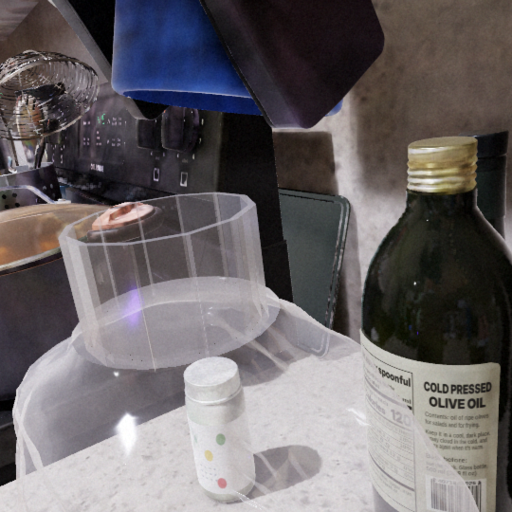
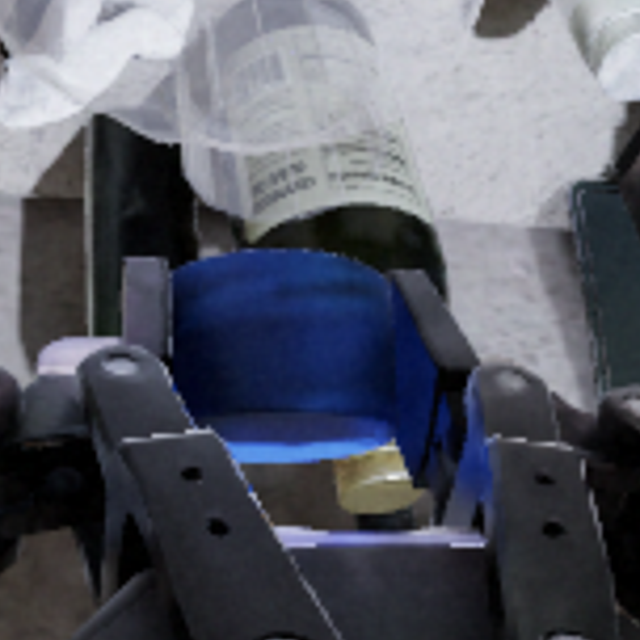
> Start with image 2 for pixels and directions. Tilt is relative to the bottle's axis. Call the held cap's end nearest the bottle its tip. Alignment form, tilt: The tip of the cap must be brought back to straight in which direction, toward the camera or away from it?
The tip must be brought back 14° away from the camera.

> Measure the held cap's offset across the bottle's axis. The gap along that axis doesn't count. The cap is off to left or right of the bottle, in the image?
Left

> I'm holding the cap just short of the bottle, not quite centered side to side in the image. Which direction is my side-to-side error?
Leftward.

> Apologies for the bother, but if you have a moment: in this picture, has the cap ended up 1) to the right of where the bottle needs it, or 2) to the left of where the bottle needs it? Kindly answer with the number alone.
2

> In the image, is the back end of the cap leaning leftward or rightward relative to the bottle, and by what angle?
Leftward, 7°

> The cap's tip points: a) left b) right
b

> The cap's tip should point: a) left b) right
a

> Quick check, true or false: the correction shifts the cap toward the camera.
True

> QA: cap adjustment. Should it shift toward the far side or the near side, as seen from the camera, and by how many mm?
Near side, 15.6 mm
